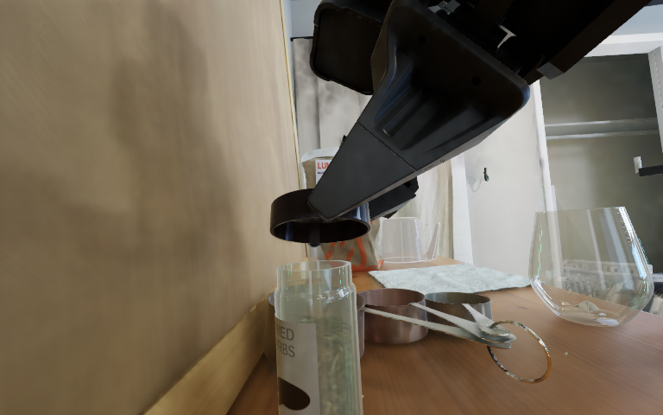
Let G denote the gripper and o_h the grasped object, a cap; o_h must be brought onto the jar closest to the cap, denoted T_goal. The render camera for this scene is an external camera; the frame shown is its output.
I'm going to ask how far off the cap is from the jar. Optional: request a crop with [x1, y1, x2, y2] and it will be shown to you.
[250, 160, 440, 350]
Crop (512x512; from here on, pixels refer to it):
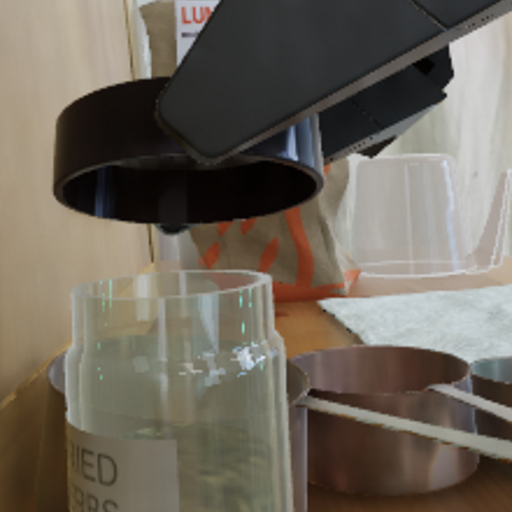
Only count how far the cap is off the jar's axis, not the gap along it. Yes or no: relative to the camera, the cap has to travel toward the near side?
No
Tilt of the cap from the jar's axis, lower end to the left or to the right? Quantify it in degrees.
left, 2°
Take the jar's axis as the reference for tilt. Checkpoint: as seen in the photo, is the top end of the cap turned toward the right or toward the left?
right
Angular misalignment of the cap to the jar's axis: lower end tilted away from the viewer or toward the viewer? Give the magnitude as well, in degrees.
toward, 16°
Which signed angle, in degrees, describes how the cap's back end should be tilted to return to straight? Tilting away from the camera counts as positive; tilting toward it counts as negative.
-16°
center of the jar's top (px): [172, 282]
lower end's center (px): [189, 194]
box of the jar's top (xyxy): [71, 269, 272, 299]
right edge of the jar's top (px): [271, 276]
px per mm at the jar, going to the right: 5.3
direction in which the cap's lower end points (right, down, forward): [0.04, 0.94, -0.35]
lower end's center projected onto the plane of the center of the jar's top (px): [195, 298]
